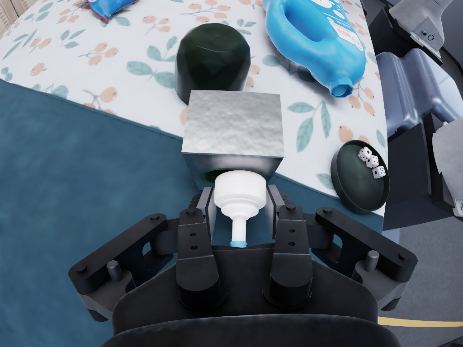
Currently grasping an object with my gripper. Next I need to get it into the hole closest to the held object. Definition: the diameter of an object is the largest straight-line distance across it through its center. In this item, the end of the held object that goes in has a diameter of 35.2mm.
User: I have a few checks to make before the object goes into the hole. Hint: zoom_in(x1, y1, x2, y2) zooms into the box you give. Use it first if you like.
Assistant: zoom_in(150, 110, 310, 270)
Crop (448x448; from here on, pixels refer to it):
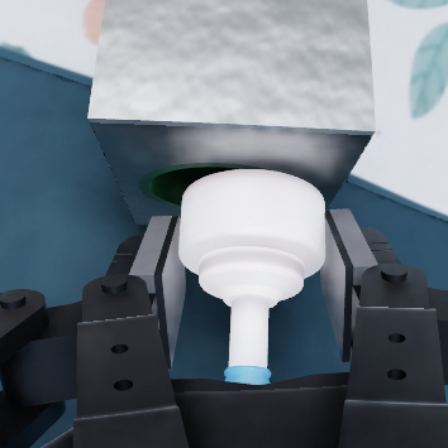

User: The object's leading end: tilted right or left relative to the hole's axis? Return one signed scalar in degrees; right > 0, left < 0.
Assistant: 0

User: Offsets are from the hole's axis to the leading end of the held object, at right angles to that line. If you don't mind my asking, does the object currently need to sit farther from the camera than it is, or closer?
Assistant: farther

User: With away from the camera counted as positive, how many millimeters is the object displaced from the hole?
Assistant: -5.4 mm

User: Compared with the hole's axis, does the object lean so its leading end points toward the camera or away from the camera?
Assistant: Away

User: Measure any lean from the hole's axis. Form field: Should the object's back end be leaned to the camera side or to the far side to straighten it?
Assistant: The back end should be leaned 11° to the far side.

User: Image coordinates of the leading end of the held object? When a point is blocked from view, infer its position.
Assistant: (253,204)

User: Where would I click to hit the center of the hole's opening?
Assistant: (221,191)

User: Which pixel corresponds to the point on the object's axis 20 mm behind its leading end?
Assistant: (251,280)

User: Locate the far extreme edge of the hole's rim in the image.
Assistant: (222,211)

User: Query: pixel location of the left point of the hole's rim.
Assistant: (149,188)

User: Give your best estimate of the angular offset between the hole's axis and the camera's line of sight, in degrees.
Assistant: 72°

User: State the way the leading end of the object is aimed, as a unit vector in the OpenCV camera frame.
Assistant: [0.04, -0.87, 0.50]

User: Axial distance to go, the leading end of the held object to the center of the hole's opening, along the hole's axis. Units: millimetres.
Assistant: 4.7 mm

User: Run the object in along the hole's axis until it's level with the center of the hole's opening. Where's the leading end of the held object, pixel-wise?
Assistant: (253,186)

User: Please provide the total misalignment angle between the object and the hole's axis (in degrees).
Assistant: 11°
